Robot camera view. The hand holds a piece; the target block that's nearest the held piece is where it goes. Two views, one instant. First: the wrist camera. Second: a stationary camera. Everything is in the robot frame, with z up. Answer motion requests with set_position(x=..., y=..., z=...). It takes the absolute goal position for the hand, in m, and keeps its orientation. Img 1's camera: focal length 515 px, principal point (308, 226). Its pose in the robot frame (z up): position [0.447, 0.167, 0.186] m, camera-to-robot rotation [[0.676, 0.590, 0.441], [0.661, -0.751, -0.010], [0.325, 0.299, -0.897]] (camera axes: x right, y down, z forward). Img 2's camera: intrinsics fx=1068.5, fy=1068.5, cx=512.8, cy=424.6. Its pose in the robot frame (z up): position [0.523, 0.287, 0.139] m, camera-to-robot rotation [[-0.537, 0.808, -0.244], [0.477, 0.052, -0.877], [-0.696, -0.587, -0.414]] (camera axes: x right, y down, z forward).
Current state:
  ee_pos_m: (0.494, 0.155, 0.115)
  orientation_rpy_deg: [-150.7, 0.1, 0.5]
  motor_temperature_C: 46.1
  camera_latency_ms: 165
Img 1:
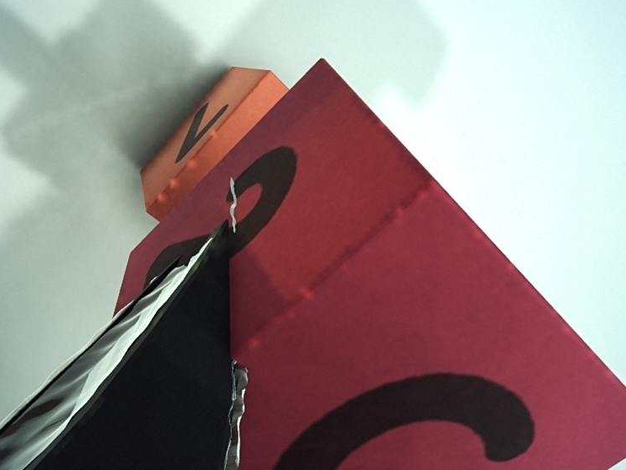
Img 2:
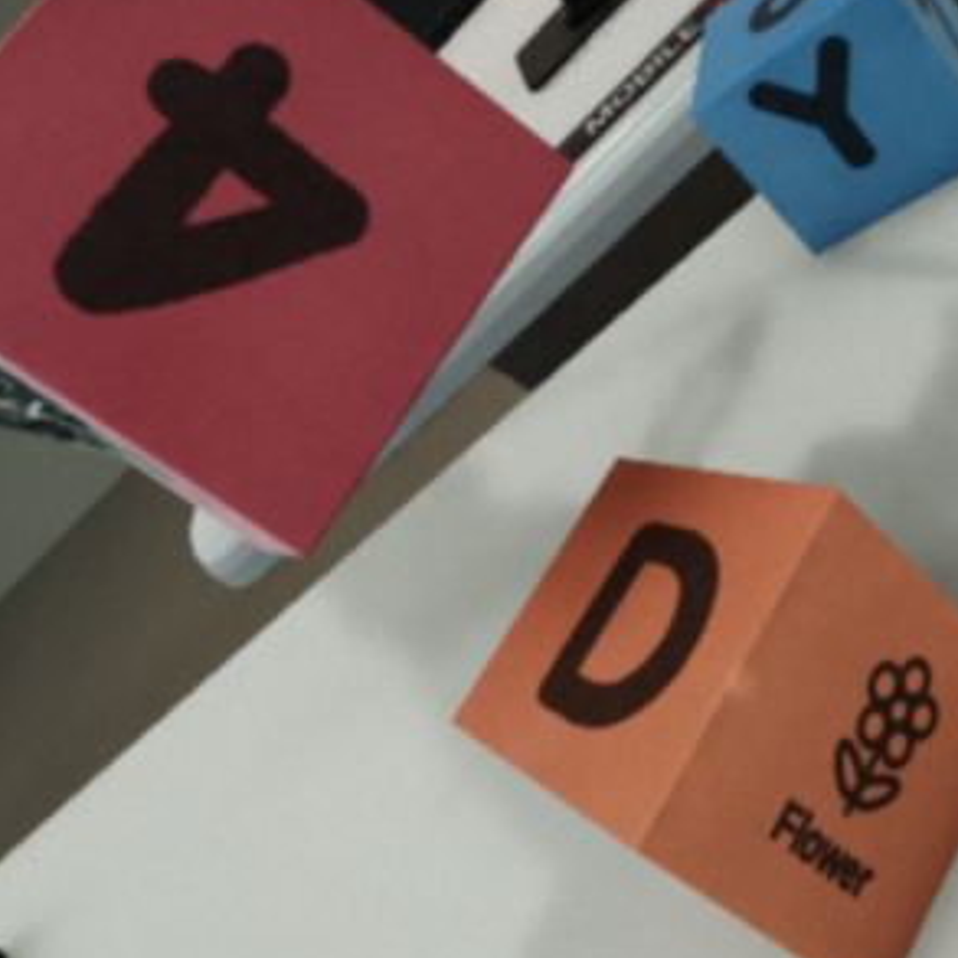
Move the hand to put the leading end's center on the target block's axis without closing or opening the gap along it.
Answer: set_position(x=0.500, y=0.155, z=0.115)
